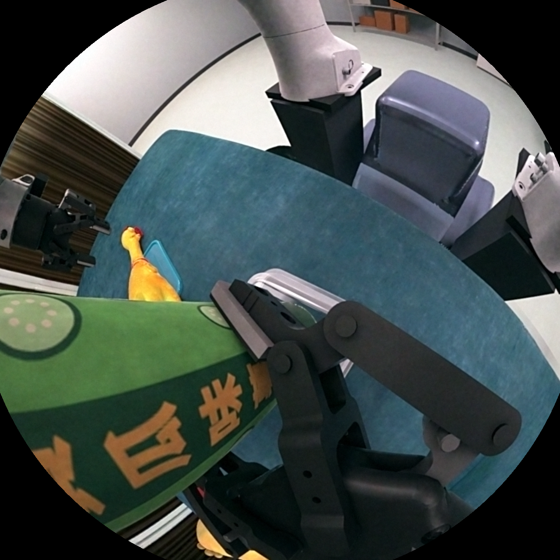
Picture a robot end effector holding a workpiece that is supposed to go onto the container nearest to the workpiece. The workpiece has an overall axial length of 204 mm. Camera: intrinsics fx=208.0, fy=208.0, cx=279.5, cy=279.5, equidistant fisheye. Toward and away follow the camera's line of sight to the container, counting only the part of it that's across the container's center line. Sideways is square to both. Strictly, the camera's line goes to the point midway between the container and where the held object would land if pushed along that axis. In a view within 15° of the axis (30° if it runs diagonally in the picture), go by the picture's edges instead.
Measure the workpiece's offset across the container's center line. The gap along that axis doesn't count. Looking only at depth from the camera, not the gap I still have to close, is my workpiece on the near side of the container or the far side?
It's on the near side.
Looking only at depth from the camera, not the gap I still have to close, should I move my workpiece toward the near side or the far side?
Toward the far side.
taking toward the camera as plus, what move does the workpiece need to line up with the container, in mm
-3.6 mm
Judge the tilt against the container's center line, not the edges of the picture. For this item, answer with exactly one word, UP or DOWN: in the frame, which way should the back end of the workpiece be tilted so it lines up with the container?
UP
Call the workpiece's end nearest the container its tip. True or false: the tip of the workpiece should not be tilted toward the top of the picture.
True
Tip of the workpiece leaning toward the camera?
Yes
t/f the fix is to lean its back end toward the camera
true
